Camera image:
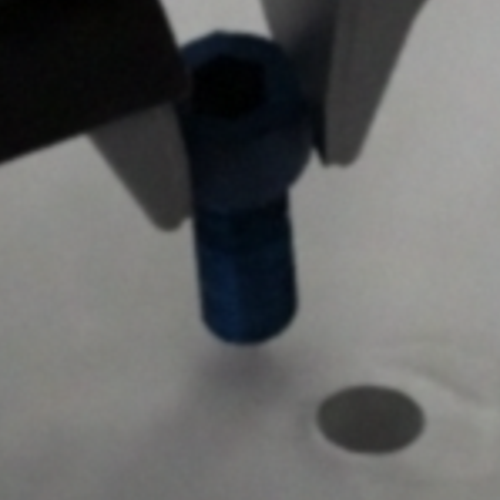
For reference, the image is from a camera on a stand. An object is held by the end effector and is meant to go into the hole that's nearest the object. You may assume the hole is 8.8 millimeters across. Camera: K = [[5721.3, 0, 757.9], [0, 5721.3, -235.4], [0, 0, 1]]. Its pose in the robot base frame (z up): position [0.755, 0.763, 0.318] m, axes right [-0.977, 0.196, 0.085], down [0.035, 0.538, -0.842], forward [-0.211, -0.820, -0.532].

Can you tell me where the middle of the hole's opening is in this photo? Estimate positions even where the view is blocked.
[370, 418]
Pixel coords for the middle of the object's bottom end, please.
[250, 311]
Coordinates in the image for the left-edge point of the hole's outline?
[317, 416]
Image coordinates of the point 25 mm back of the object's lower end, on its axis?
[230, 113]
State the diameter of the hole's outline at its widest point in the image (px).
107 px
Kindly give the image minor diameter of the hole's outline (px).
67 px
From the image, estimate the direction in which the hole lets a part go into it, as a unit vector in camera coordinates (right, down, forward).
[-0.08, 0.84, 0.53]
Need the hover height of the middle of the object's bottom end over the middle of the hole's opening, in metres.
0.005 m
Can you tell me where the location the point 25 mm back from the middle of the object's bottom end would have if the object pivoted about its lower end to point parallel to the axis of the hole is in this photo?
[261, 70]
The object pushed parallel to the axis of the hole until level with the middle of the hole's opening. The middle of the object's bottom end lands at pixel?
[248, 355]
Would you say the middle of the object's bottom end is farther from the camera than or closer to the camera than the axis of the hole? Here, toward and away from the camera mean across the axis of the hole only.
farther
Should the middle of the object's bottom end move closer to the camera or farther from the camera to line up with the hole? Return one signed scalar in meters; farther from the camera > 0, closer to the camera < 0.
-0.008
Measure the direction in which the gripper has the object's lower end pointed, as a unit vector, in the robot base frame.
[-0.13, -0.20, -0.97]
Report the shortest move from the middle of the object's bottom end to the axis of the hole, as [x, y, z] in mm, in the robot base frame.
[-9.1, 9.4, 0.0]
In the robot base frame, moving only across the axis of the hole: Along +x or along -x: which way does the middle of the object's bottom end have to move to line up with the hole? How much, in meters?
-x, 0.009 m
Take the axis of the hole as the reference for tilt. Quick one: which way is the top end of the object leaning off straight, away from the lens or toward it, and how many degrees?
Toward the lens, 12°
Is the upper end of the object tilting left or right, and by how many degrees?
Left, 5 degrees
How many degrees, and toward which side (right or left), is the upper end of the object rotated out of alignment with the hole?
5° to the left
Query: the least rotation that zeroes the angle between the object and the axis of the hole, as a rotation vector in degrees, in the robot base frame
[11, -7, 0]
